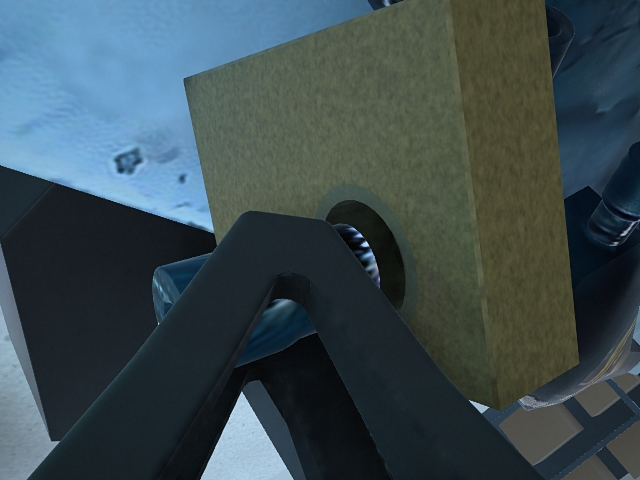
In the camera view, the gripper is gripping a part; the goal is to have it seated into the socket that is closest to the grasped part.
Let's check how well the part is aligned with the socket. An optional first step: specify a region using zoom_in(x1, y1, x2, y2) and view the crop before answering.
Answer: zoom_in(260, 190, 470, 400)
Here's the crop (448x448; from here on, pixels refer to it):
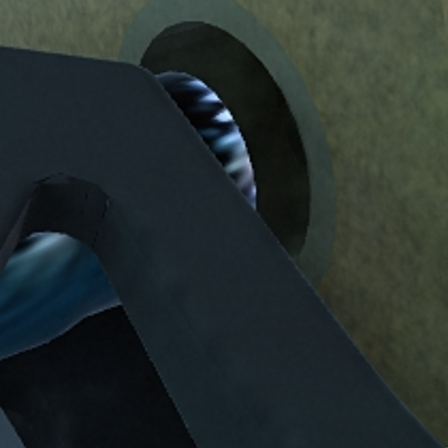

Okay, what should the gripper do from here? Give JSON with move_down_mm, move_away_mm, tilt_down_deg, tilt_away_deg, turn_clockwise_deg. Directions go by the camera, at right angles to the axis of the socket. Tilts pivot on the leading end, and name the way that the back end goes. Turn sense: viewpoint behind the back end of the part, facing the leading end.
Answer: {"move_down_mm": -0.4, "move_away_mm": -0.2, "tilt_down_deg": 1, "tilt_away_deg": -3, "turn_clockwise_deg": 0}

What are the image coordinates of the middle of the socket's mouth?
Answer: [214, 156]

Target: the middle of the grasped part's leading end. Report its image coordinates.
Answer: [196, 168]

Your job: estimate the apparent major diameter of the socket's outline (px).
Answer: 277

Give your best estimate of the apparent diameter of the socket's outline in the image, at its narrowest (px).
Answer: 161

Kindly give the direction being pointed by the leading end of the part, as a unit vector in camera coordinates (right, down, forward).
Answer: [0.84, -0.23, 0.49]

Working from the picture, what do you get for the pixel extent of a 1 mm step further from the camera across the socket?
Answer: 7.1

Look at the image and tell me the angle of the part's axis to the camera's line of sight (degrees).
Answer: 58

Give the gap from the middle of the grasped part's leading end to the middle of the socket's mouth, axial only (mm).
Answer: 2.0

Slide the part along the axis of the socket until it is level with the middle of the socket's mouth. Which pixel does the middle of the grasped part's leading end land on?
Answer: [215, 161]
